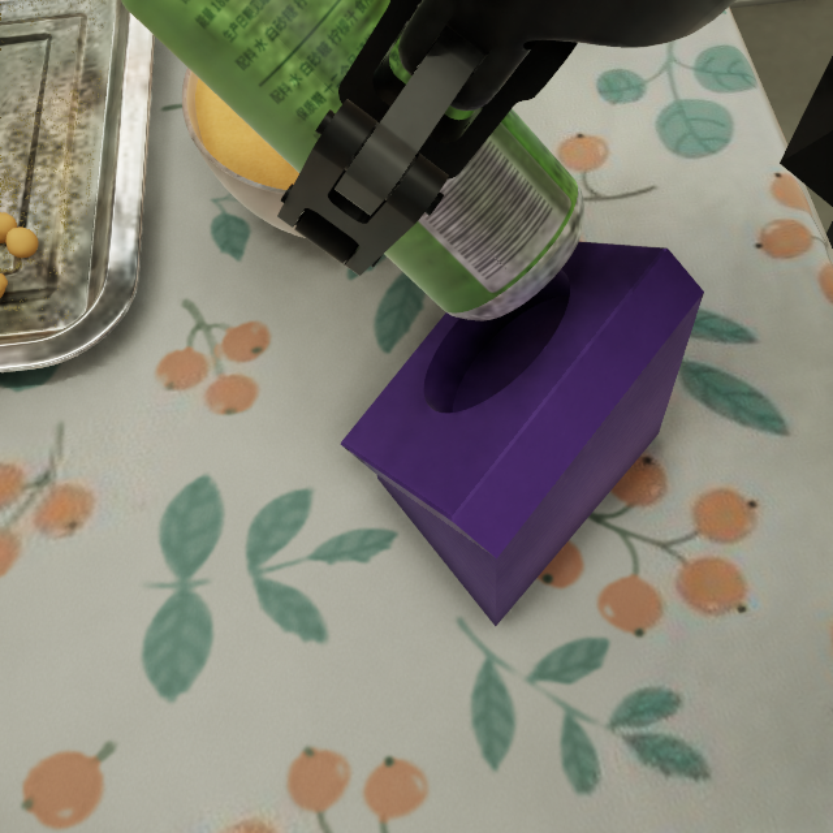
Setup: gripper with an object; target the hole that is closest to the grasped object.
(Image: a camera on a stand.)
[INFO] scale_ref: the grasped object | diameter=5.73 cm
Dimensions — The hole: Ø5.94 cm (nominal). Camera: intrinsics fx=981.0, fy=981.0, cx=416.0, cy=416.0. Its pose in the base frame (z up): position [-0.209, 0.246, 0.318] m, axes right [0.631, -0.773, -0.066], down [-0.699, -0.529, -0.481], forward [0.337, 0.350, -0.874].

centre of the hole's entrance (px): x=493, y=337
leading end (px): x=523, y=262
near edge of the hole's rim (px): x=522, y=372
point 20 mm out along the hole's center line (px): x=451, y=296
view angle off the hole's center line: 64 degrees
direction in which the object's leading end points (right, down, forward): [0.68, 0.59, 0.43]
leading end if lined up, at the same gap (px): x=481, y=325
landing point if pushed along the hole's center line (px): x=535, y=274
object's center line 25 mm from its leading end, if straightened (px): x=473, y=208

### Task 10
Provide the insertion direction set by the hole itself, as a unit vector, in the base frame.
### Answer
[0.15, -0.69, -0.71]

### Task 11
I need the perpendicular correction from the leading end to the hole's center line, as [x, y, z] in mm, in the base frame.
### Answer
[-25.8, -2.6, -3.1]

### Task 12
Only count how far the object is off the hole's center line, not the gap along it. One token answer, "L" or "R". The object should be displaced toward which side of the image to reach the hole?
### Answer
L

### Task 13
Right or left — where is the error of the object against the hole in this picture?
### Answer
Right

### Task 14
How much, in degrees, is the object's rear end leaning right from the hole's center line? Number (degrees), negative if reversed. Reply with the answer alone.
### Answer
-1

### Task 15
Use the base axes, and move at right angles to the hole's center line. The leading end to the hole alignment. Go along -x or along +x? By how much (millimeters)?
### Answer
25.8 mm -x

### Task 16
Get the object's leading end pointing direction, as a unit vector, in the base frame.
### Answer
[0.16, -0.69, -0.70]

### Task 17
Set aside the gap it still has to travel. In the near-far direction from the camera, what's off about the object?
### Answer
It's too far from the camera.

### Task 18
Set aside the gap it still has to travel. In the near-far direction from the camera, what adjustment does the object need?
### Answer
Move it nearer the camera.
